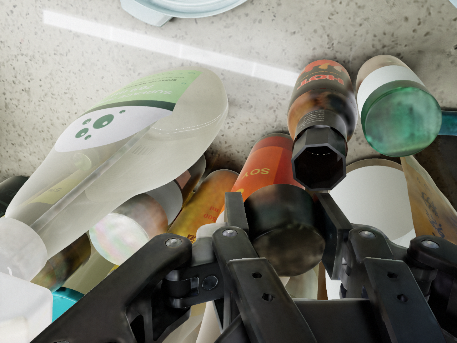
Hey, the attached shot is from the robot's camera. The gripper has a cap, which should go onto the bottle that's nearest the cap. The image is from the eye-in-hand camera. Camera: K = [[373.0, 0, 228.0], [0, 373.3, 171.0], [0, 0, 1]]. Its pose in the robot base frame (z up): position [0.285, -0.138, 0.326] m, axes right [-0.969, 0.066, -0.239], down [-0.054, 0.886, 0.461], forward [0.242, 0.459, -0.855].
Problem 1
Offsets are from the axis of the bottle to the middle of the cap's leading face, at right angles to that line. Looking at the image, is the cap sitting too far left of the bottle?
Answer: Yes
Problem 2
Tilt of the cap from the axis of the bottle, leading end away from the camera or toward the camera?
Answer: toward
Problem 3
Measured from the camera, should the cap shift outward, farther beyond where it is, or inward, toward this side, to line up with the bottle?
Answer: Inward
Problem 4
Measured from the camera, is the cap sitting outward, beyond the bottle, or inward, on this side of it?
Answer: Outward
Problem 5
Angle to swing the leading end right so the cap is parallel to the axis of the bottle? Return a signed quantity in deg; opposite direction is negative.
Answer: +16
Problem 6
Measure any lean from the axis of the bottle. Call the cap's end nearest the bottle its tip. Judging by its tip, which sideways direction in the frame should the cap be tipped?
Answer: Right
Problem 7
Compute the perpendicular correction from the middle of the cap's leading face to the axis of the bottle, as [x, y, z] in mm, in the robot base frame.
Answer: [-17.0, -8.4, 0.0]
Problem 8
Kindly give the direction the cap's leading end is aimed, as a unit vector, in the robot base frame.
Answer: [0.25, -0.19, -0.95]
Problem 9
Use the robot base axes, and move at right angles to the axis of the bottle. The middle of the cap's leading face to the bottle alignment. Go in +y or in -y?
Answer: -y
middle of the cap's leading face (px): (277, 211)
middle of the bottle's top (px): (318, 167)
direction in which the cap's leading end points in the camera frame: [-0.03, -0.62, 0.78]
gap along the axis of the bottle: 29.5 mm
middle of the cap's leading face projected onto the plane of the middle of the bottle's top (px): (284, 180)
